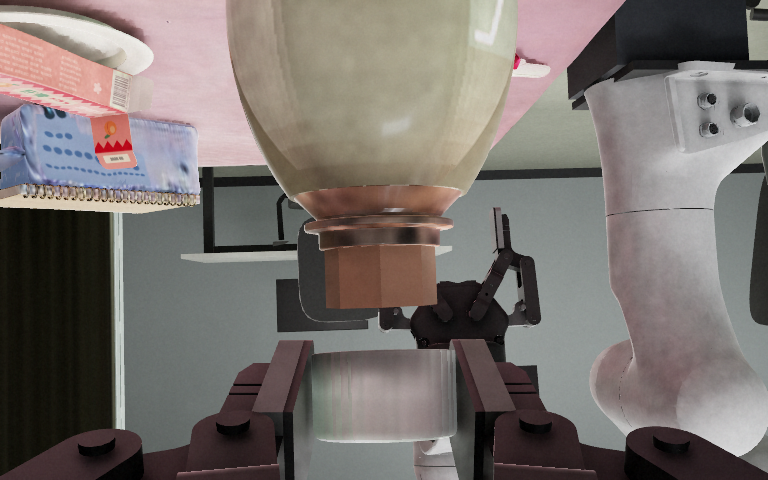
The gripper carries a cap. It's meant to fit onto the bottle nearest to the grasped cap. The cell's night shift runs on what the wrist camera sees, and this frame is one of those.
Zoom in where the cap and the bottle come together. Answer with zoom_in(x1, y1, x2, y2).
zoom_in(300, 250, 500, 450)
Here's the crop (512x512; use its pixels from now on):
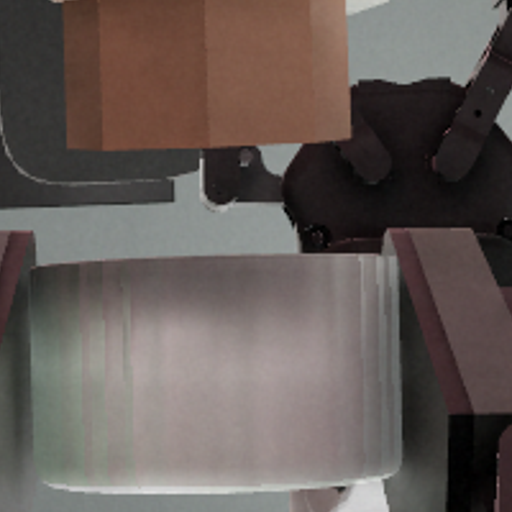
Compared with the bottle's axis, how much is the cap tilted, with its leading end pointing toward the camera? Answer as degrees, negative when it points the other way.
-7
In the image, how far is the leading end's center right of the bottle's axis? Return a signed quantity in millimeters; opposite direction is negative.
0.0
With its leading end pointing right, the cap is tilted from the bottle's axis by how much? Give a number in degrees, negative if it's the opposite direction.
0
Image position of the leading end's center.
x=214, y=263
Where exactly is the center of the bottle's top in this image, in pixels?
x=210, y=144
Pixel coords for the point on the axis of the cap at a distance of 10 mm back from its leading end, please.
x=218, y=394
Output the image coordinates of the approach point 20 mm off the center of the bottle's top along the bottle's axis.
x=217, y=387
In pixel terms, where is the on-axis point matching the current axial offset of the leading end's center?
x=213, y=252
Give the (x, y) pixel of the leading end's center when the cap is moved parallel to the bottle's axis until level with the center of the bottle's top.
x=210, y=147
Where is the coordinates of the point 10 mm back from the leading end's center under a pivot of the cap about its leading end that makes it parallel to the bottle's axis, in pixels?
x=218, y=393
